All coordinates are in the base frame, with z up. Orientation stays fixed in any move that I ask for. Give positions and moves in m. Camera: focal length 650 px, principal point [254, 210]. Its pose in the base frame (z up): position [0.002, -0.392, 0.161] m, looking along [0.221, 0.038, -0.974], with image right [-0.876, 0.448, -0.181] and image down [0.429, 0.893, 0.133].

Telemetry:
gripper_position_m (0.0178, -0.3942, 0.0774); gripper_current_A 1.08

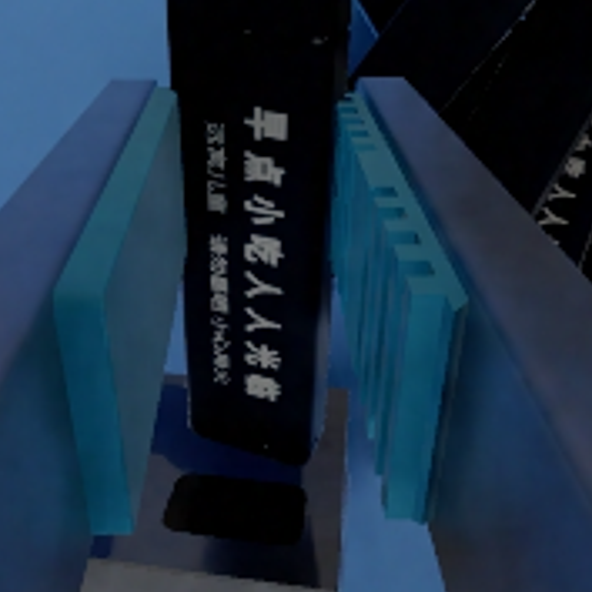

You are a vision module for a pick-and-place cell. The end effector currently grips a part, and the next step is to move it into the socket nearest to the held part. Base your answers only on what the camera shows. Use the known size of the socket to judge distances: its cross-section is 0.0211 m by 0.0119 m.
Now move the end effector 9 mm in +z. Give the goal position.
(0.0178, -0.3942, 0.0864)
